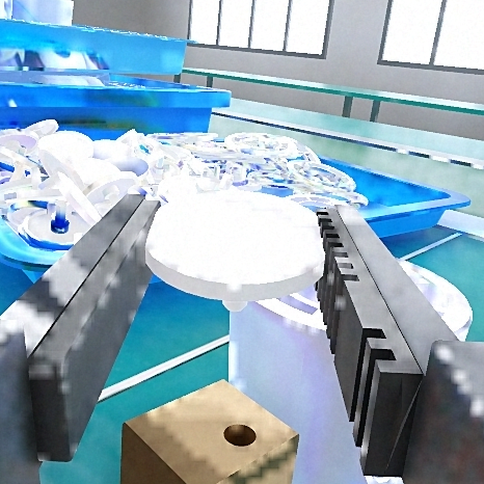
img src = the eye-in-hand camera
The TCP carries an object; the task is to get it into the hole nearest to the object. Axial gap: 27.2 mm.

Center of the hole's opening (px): (239, 435)
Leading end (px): (234, 306)
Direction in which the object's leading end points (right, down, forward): [-0.05, 0.87, 0.49]
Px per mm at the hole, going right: 5.0
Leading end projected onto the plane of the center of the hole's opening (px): (221, 427)

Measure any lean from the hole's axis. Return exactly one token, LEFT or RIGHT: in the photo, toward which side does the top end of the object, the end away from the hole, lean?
LEFT

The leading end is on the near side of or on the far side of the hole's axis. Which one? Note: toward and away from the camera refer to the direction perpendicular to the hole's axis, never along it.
Far side

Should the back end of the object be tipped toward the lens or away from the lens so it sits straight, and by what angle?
Away from the lens, 11°

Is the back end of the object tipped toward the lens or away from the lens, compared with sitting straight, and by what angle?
Toward the lens, 11°
